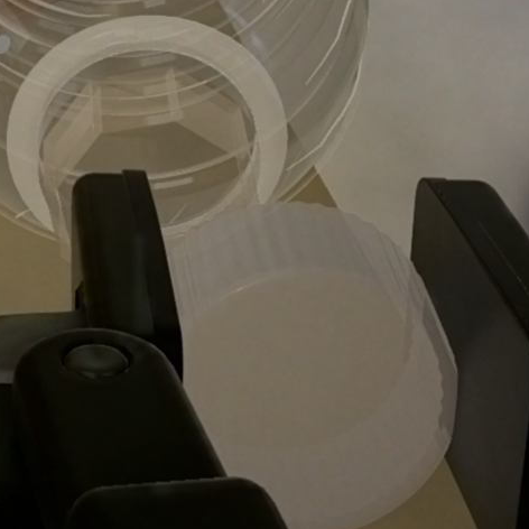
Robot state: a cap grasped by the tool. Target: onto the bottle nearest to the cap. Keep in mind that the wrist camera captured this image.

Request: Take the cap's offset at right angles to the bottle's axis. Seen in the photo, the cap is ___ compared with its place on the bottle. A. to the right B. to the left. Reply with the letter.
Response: A
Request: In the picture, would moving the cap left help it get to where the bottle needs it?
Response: Yes
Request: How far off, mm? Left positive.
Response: -11.0 mm
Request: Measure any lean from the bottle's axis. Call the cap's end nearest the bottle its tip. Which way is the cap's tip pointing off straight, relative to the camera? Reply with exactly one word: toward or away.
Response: away
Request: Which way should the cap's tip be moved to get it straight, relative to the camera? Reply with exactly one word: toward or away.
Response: toward
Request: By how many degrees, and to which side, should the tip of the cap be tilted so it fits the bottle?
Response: 2.0° to the right
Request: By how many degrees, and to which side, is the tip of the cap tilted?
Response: 2.0° to the left
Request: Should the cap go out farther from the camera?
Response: No
